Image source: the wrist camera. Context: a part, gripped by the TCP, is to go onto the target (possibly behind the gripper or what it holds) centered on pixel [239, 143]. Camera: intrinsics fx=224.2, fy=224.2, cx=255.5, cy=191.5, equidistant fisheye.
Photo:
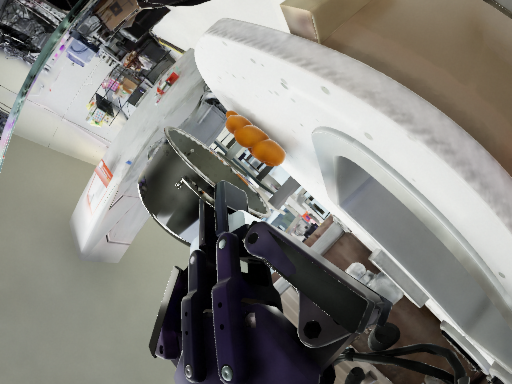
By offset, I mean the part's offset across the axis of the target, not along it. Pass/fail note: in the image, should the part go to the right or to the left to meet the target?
To the left

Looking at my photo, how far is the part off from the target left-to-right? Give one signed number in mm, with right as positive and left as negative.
+1.6 mm

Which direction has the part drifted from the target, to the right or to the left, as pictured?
It has drifted to the right.

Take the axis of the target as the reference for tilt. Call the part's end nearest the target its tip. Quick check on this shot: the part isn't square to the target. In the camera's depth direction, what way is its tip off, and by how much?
Toward the camera, 3.2°
